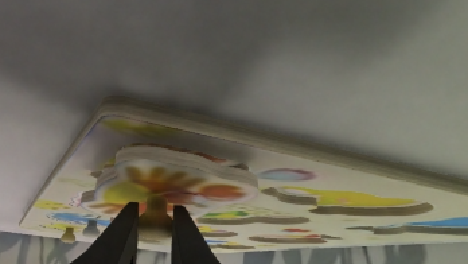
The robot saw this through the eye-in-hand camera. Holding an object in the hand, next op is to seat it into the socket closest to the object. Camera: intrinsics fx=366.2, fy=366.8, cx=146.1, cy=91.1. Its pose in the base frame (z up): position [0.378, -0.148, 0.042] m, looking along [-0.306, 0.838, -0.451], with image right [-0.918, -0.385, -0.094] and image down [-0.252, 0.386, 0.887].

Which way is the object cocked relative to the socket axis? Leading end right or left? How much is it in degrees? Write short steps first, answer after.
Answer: Leading end at (161, 189)
10 mm back along its center line: (159, 221)
If it were straight, that would be at (159, 222)
The difference has a component of 0.3 px right
At about 3.24 px/mm, that's 0.3 / 3.24 = 0.1 mm
Its rear end leans asin(0.1 / 10) = 1° that way, so its leading end points left
So: left, 1°

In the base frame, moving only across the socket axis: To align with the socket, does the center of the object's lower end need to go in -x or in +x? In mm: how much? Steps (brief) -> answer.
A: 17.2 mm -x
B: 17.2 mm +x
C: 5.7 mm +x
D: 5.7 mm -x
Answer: Move right ≈ 0.1 mm, along [-0.91, -0.41, 0.00]
Move away from the camera ≈ 13.6 mm, along [-0.41, 0.91, 0.00]
x: 0.1 × -0.91 + 13.6 × -0.41 = -5.7 mm
So: D

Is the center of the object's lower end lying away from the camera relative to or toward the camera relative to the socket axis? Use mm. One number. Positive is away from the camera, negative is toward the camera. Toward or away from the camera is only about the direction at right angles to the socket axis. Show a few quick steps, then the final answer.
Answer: Leading end at (161, 189), socket at (163, 172)
Gap along the axis ≈ 9.1 mm
Pushed straight in, it lands at (163, 162)
Its miss has a component of 10.5 px toward the camera
Scale that way ≈ 0.77 px/mm
Offset = 10.5 / 0.77 = 13.6 mm
So: -13.6

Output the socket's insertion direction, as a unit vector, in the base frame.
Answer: [0.00, 0.00, -1.00]

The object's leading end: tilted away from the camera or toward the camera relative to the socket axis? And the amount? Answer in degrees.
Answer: away, 7°

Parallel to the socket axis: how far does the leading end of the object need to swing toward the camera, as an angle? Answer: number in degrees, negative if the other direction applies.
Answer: 7

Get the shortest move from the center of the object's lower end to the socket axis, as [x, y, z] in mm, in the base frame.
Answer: [-5.6, 12.4, 0.0]

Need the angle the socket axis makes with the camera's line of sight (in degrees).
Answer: 75°

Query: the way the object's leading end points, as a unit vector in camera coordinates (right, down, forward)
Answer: [0.09, -0.82, 0.56]
